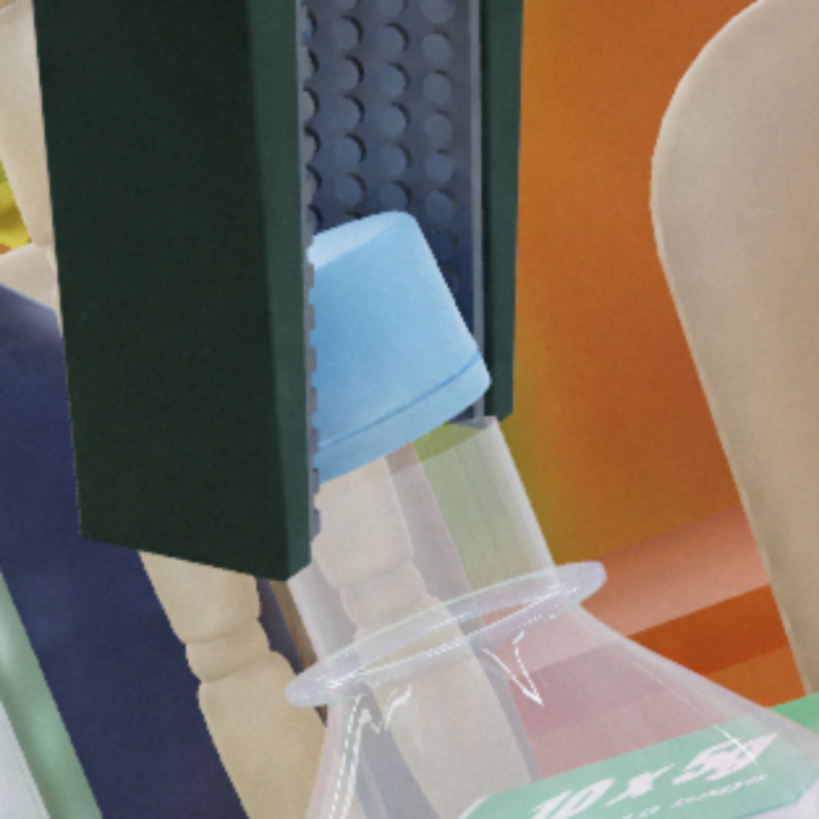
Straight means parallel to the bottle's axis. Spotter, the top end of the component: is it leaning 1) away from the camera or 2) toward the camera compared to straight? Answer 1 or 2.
2
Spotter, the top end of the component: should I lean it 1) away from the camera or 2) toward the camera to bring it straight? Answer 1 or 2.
1
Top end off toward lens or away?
toward
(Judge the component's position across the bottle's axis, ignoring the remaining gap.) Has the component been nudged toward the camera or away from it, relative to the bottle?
Away from it
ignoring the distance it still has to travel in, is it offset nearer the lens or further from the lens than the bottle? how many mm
further from the lens, 3 mm
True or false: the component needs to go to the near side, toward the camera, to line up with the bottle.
True
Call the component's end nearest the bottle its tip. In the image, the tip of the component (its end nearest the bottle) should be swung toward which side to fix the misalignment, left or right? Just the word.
left
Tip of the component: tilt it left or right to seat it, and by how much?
Left by 2.6°
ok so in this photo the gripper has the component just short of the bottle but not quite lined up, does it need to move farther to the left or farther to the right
farther to the right
